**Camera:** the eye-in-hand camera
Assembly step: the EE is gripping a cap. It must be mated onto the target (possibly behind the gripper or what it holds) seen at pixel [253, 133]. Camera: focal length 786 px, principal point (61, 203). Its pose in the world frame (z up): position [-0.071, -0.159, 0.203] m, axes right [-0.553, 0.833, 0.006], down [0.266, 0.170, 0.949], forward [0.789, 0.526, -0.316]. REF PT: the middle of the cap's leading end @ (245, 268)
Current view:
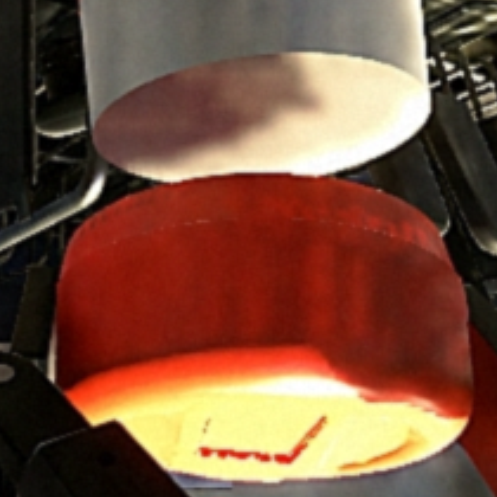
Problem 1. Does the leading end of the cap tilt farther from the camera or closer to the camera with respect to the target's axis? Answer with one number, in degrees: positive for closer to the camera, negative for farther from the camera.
-13
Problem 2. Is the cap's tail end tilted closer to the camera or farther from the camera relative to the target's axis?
closer
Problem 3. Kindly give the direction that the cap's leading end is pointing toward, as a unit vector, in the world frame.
[0.13, 0.18, -0.98]
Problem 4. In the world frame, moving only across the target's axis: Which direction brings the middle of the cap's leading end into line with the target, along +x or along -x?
-x
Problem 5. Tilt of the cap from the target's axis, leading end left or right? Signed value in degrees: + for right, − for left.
2
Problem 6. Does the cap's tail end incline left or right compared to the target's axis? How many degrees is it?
left, 2°
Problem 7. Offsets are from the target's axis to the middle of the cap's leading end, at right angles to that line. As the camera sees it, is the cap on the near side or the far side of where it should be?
the far side
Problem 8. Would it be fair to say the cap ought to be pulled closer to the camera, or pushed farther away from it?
pulled
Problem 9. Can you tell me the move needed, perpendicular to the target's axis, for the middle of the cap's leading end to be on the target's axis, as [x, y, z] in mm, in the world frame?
[-4.7, 0.6, 0.0]
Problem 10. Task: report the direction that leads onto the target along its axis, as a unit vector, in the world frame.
[0.00, 0.00, -1.00]
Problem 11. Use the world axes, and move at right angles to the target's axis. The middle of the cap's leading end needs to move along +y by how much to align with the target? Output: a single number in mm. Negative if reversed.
1
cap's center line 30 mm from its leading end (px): (253, 419)
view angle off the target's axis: 67°
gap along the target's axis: 28 mm
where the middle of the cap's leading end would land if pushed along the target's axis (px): (234, 140)
